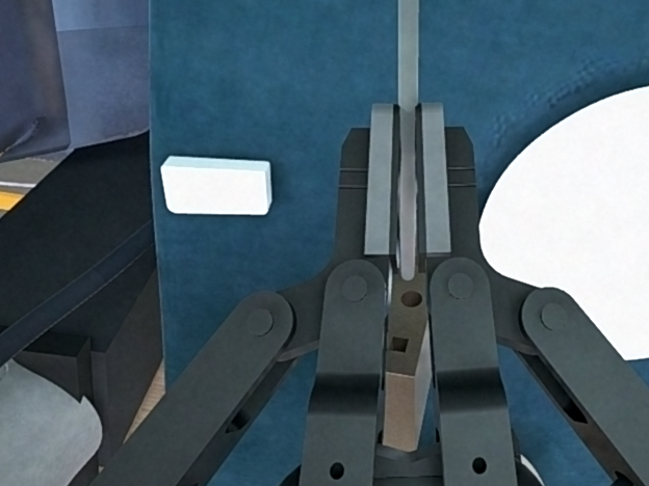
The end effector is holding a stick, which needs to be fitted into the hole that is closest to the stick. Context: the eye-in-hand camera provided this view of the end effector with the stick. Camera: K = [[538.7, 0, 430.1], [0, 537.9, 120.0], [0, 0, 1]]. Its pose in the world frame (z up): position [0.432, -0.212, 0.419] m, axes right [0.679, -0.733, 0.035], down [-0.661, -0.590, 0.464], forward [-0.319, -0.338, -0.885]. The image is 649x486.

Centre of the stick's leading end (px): [407, 274]
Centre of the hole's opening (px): [411, 299]
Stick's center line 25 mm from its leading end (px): [407, 255]
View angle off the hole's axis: 44°
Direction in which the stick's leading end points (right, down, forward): [-0.04, 0.55, 0.83]
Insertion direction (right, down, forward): [-0.01, 0.89, 0.46]
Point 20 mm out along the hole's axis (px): [411, 265]
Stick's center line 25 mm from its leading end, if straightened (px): [407, 230]
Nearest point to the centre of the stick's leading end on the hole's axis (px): [411, 277]
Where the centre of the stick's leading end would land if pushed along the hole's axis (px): [407, 296]
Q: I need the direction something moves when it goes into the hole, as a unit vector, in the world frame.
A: [-0.74, -0.67, 0.00]
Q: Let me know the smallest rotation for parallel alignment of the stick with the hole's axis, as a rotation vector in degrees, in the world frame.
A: [-19, 21, 0]
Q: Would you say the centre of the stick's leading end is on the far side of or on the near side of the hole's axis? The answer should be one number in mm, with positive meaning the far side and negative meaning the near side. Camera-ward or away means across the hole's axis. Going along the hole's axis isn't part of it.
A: 1.7
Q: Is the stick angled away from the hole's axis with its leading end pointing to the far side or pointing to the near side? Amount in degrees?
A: 29° to the far side
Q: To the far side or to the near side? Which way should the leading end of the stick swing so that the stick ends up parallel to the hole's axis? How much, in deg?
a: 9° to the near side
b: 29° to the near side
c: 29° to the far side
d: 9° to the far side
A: b
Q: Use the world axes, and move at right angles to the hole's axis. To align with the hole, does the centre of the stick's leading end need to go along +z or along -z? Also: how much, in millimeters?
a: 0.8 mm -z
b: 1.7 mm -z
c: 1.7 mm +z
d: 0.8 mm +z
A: c
